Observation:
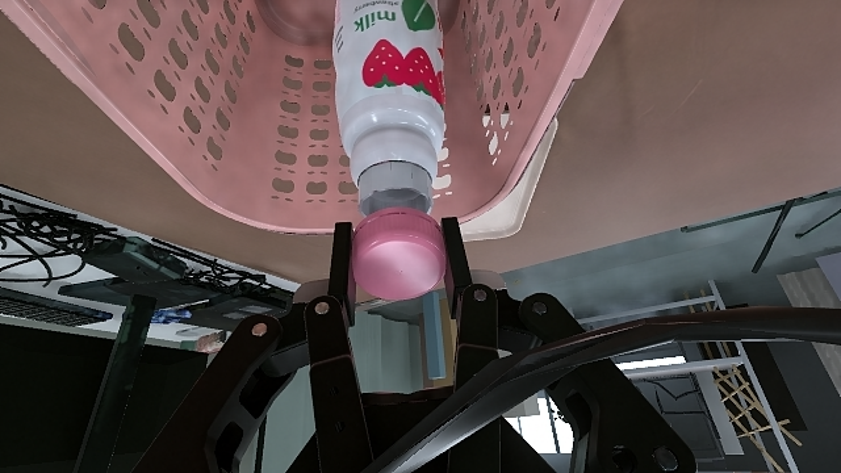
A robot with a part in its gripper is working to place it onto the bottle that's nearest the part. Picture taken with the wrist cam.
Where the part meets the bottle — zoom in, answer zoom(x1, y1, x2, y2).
zoom(330, 150, 490, 310)
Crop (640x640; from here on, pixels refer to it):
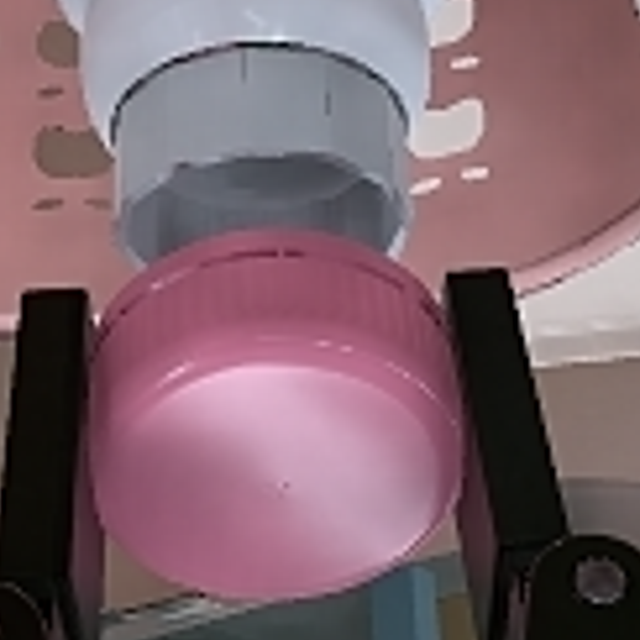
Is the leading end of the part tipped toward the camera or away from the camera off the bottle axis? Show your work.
If it were straight, the part would be seen about 65° from end-on
It's seen about 42° from end-on
Its rear end leans 65 - 42 = 23° toward the camera, so its leading end points away from the camera
Final answer: Away
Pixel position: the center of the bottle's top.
[264, 234]
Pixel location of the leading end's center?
[273, 376]
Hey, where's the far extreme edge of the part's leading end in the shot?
[279, 502]
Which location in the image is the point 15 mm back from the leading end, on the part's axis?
[279, 475]
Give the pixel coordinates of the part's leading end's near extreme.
[265, 228]
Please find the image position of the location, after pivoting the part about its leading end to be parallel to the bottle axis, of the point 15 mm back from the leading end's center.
[279, 506]
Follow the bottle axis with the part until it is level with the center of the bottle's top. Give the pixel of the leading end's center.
[266, 233]
